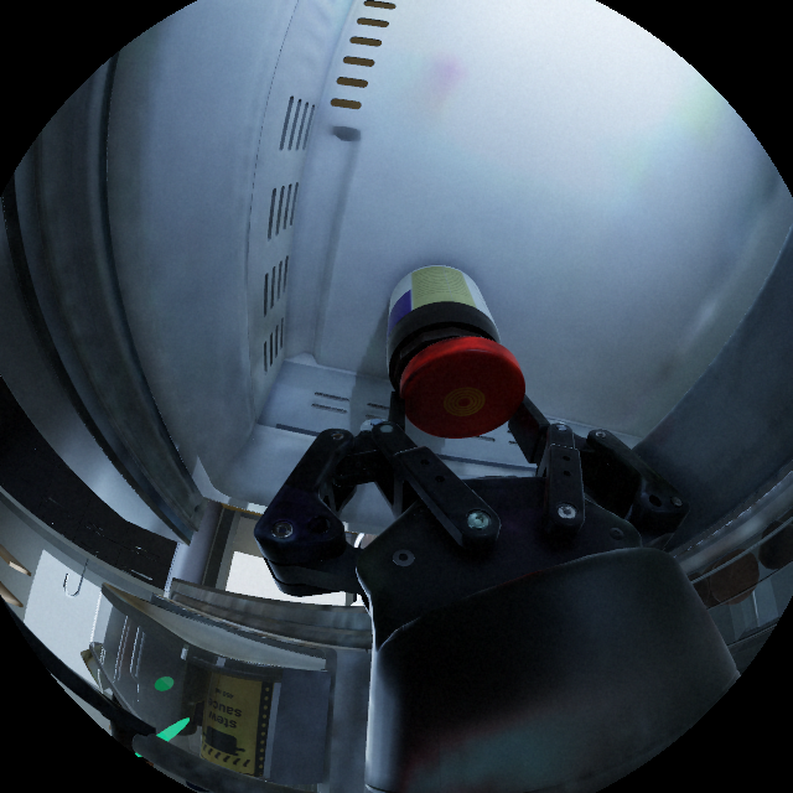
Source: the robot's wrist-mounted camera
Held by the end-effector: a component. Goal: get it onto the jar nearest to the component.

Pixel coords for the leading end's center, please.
[461, 386]
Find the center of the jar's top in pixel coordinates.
[448, 381]
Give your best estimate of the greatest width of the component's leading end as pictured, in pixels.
122 px
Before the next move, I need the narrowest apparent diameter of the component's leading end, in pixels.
88 px
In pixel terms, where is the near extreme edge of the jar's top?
[439, 336]
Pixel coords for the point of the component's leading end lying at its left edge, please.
[401, 396]
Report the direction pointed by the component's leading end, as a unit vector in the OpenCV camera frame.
[0.02, -0.72, 0.69]
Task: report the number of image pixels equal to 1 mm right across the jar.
1.9
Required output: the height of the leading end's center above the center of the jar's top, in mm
4.5 mm
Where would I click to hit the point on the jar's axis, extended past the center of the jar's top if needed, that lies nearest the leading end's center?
[449, 387]
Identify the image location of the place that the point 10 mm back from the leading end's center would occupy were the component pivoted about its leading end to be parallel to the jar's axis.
[464, 400]
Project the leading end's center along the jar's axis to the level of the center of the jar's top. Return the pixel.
[460, 380]
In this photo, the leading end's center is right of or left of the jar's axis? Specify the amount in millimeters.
right, 6.4 mm
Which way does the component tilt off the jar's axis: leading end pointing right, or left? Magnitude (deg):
0.0°
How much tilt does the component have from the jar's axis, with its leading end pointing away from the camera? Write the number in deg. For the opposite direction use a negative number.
-1.8
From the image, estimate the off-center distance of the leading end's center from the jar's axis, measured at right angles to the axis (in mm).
6.5 mm
